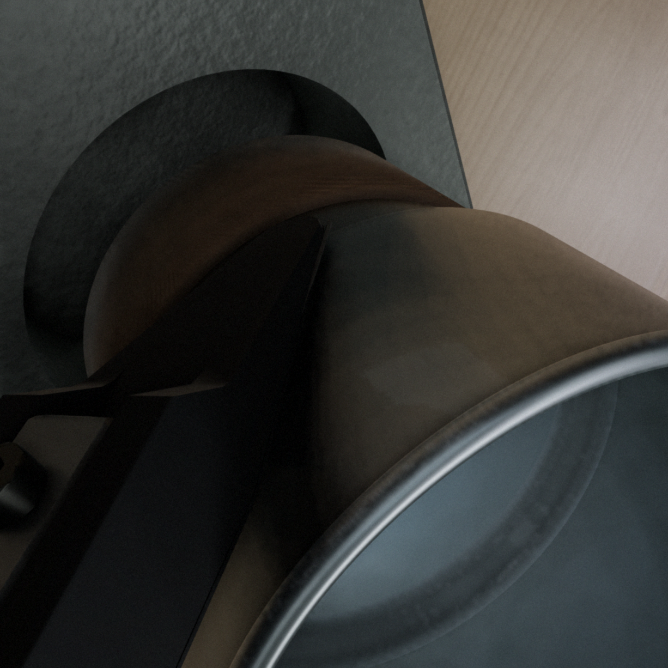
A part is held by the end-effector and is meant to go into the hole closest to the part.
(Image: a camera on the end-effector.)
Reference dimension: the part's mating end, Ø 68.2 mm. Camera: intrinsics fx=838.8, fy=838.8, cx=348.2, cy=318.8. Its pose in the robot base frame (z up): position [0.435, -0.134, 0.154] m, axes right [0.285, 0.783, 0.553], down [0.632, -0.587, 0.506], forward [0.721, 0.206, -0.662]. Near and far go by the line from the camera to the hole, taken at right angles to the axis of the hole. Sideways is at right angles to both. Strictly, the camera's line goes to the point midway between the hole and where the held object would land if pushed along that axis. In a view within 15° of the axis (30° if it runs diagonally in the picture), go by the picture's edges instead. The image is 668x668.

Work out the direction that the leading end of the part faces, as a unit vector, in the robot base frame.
[0.19, 0.09, -0.98]
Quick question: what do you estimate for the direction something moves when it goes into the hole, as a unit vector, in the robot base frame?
[0.00, 0.00, -1.00]
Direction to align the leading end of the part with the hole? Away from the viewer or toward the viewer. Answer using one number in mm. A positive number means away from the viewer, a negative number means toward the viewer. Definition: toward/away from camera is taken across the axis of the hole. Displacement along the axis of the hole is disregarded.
-8.1
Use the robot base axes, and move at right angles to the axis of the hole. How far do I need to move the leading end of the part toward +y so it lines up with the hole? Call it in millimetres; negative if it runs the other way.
-1.2
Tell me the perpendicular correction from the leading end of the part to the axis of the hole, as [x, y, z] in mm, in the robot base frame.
[-8.1, -1.2, 0.0]
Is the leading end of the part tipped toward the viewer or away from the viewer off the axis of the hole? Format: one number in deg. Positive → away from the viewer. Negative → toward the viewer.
11.7
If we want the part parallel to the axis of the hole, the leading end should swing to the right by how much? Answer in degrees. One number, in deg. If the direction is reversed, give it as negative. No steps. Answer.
-2.8
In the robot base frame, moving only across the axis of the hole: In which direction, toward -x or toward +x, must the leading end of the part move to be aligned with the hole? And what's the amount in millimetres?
-x, 8.1 mm
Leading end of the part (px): (279, 322)
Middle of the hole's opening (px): (230, 269)
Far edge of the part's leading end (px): (376, 423)
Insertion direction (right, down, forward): [-0.55, -0.51, 0.66]
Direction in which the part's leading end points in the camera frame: [-0.42, -0.43, 0.80]
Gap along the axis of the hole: 10.2 mm
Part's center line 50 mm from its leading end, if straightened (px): (459, 506)
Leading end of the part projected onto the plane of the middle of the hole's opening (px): (252, 295)
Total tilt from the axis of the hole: 12.0°
